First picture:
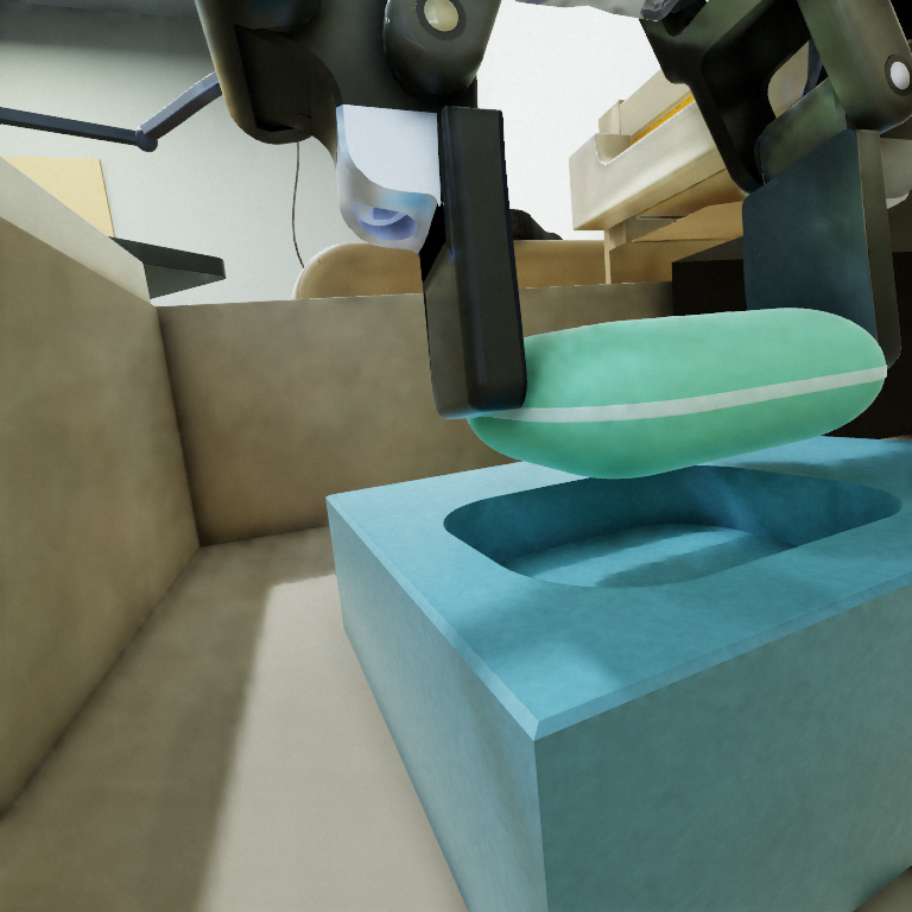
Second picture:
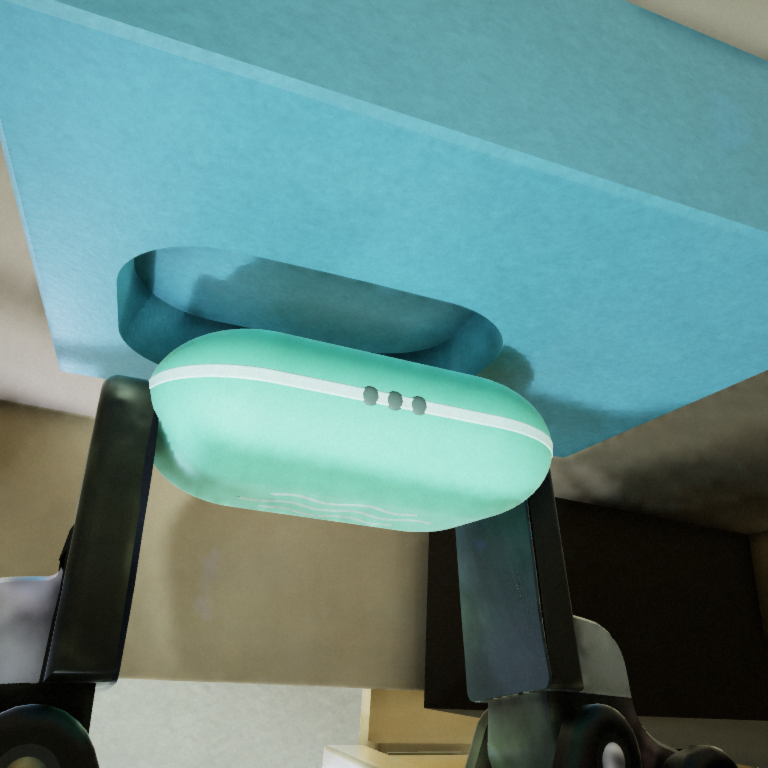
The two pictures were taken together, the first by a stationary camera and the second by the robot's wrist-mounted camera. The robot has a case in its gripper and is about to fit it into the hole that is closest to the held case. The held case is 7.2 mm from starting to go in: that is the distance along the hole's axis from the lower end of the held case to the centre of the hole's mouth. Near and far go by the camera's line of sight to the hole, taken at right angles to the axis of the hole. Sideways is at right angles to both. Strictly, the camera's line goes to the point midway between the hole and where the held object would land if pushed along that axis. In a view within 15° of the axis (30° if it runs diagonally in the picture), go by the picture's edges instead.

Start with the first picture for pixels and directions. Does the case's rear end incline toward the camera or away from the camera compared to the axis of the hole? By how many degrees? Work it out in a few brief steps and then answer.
If it were straight, the case would be seen about 81° from end-on
It's seen about 79° from end-on
Its rear end leans 81 - 79 = 2° toward the camera, so its leading end points away from the camera
Answer: Toward, 2°
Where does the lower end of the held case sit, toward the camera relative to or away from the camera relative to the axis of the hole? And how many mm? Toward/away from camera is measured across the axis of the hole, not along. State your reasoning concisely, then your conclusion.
The first picture: leading end at (658, 450), hole at (650, 504)
The second picture: leading end at (351, 381), hole at (308, 345)
Let g be the gap along the axis, d the offset away from the first picture's camera, and s the offset to the right in the first picture
s ≈ 1.5 mm
In the first picture it looks 9.1 mm out along the axis: 0.97 g + 0.26 d = 9.1
In the second picture it looks 7.5 mm across the axis (right is positive): 0.82 d + 0.57 s = 7.5
Solving: g = 7.2 mm, d = 8.1 mm
Answer: Away, 8.1 mm
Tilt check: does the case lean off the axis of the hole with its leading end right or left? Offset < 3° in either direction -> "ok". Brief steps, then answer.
Leading end at (658, 450)
20 mm back along its center line: (655, 329)
If it were straight, that would be at (653, 329)
The difference has a component of 1.1 px right
At about 6.68 px/mm, that's 1.1 / 6.68 = 0.2 mm
Its rear end leans asin(0.2 / 20) = 1° that way, so its leading end points left
Answer: ok
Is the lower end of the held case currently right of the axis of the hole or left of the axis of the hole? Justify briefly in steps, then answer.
Leading end at (658, 450), hole at (650, 504)
Gap along the axis ≈ 7.2 mm
Pushed straight in, it lands at (660, 492)
Its miss has a component of 10.1 px right
Scale that way ≈ 6.56 px/mm
Offset = 10.1 / 6.56 = 1.5 mm
Answer: Right
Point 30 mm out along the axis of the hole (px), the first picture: (642, 308)
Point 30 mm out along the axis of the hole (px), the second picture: (289, 520)
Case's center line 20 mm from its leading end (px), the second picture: (338, 502)
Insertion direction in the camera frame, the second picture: [0.06, -0.92, 0.39]
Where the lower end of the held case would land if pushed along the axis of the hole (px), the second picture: (354, 342)
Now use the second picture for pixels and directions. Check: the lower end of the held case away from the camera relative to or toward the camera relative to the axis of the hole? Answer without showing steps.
Toward
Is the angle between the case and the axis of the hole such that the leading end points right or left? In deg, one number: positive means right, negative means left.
1
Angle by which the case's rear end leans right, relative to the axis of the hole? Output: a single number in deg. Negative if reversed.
-1
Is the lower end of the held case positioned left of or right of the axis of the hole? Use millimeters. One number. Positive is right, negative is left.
7.6
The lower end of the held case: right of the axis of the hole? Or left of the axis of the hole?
Right
